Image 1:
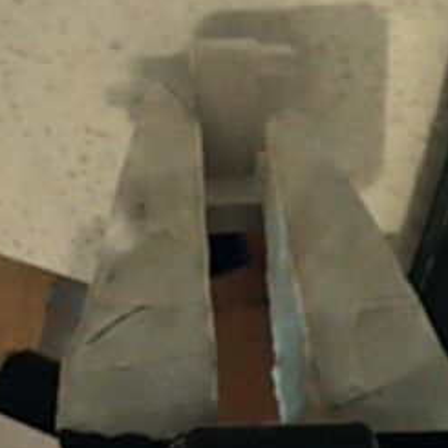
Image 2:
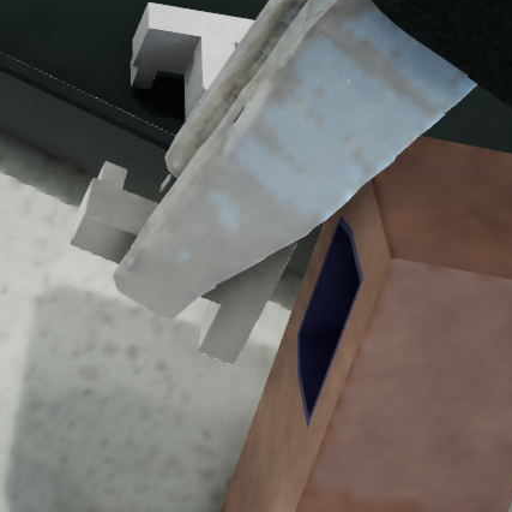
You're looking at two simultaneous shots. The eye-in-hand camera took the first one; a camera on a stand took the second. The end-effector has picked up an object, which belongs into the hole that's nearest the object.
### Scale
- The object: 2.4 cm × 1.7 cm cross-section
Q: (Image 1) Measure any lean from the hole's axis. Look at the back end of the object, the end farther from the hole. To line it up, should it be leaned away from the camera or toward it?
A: Away
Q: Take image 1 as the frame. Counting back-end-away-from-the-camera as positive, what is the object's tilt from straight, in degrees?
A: -7.4 degrees
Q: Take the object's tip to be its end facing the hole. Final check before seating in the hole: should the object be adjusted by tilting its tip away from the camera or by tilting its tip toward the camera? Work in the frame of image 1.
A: It should be adjusted by tilting its tip 7.4° toward the camera.
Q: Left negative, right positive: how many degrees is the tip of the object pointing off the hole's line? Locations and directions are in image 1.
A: -10.1°
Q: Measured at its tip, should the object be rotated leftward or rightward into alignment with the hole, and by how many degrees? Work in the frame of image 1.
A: Rightward, 10.1°
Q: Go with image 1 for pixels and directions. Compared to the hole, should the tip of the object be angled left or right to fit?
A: Right.
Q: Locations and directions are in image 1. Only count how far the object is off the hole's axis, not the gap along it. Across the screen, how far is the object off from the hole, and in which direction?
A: 11 mm to the right
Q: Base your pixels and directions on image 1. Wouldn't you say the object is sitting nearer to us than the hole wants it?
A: No
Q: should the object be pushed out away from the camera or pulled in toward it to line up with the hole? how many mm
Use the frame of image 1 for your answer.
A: pulled in toward the camera, 2 mm
